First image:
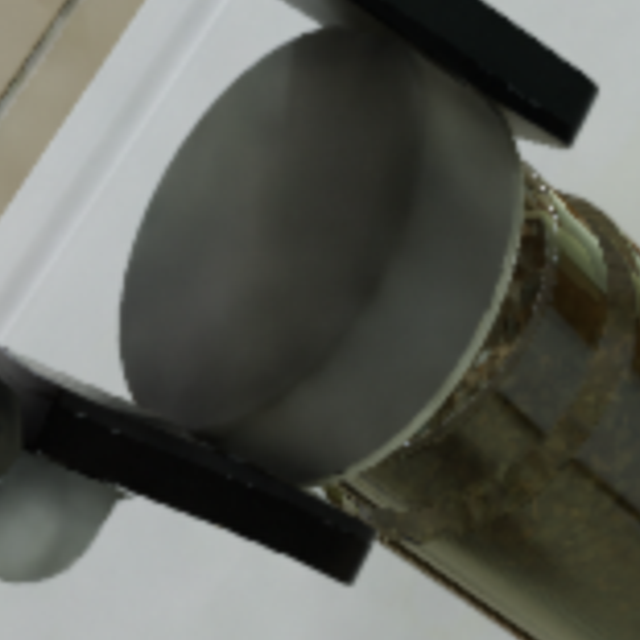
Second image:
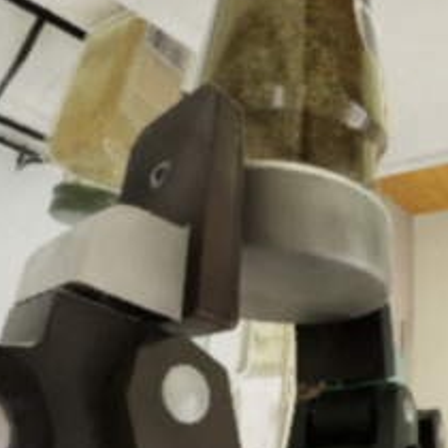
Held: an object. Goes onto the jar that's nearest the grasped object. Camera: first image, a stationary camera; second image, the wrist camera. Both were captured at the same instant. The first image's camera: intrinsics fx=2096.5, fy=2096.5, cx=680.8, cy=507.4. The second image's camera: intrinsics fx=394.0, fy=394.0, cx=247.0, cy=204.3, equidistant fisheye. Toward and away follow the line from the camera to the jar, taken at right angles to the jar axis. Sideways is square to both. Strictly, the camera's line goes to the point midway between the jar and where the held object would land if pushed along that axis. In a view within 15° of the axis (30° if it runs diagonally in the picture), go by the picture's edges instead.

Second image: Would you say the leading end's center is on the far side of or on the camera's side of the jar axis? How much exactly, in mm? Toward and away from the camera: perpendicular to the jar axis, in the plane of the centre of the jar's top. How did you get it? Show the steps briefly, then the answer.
The second image: leading end at (273, 229), jar at (279, 203)
The first image: leading end at (362, 282), jar at (398, 301)
Let g be the gap along the axis, d the offset away from the second image's camera, and s the offset to the right in the second image
s ≈ -0.8 mm
In the second image it looks 5.1 mm out along the axis: 0.94 g + 0.34 d = 5.1
In the first image it looks 1.0 mm across the axis (down is positive): -0.89 d - 0.46 s = 1.0
Solving: g = 5.7 mm, d = -0.7 mm
Answer: Camera's side, 0.7 mm

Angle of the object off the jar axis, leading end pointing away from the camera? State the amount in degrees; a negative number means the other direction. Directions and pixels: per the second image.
10
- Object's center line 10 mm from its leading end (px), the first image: (287, 239)
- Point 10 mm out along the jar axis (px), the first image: (340, 251)
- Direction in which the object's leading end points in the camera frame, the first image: [0.62, 0.34, 0.70]
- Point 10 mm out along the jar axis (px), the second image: (275, 252)
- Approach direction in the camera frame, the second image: [0.10, -0.94, 0.33]
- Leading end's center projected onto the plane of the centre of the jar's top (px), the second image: (275, 201)
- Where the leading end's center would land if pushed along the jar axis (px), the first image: (394, 309)

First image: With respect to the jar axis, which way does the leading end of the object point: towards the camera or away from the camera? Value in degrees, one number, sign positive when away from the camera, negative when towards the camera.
-5

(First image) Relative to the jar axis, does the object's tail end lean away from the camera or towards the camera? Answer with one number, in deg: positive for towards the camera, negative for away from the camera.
-5
